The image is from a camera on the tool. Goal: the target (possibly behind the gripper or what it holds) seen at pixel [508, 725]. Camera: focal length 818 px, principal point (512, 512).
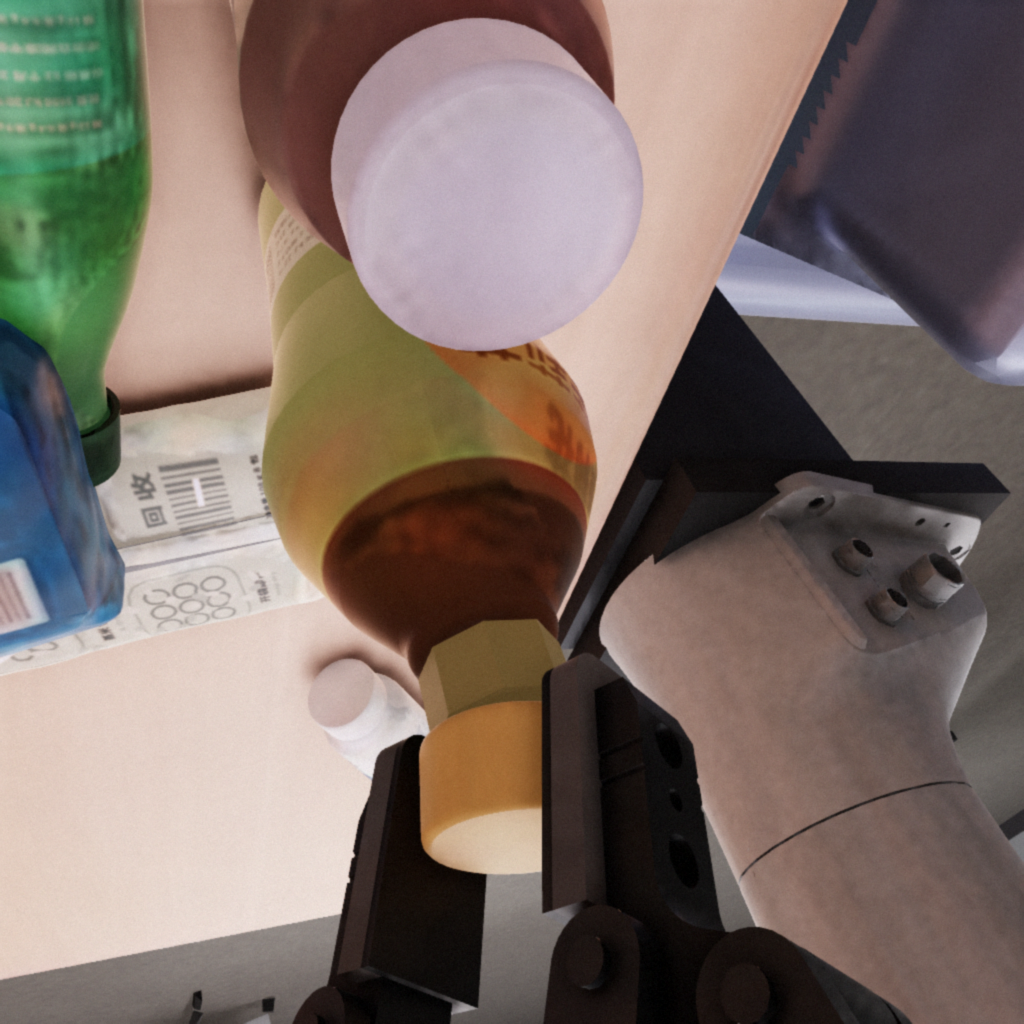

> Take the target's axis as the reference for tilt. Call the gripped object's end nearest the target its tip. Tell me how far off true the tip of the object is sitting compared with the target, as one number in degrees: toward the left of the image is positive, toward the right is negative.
-11°
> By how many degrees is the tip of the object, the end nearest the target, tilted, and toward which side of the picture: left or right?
11° to the right
